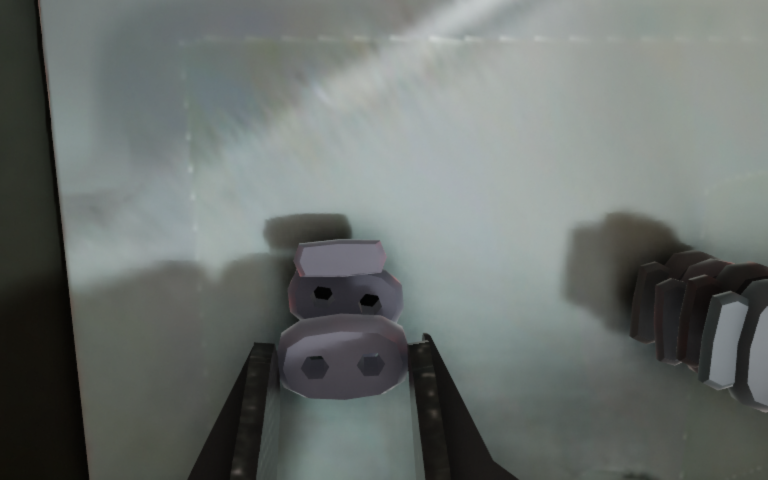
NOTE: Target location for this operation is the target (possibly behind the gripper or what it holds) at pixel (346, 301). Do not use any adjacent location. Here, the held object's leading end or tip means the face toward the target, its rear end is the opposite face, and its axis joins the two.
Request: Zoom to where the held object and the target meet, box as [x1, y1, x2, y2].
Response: [220, 230, 450, 460]
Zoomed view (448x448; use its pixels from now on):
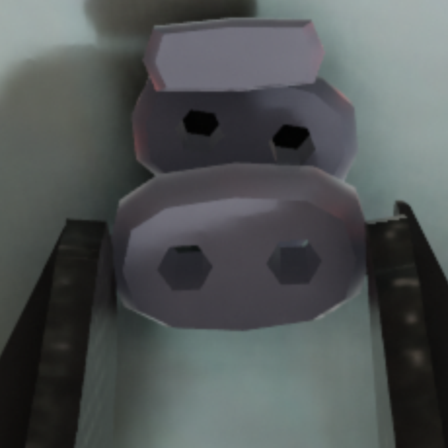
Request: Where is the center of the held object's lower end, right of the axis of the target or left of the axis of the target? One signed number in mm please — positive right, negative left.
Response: -0.6
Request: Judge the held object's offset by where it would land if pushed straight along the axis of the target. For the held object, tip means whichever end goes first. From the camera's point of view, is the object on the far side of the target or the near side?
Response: The far side
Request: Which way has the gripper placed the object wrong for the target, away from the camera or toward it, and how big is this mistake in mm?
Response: Away from the camera, 5.3 mm.
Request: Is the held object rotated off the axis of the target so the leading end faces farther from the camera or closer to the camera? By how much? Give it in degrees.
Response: 7 degrees closer
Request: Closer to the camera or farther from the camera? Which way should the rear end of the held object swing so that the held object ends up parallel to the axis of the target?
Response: closer
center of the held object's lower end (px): (240, 228)
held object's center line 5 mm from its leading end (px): (240, 253)
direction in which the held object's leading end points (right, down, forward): [-0.04, -0.26, 0.96]
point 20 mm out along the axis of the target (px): (247, 199)
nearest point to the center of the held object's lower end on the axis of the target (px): (246, 169)
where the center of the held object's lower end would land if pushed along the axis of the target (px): (240, 193)
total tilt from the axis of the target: 7 degrees
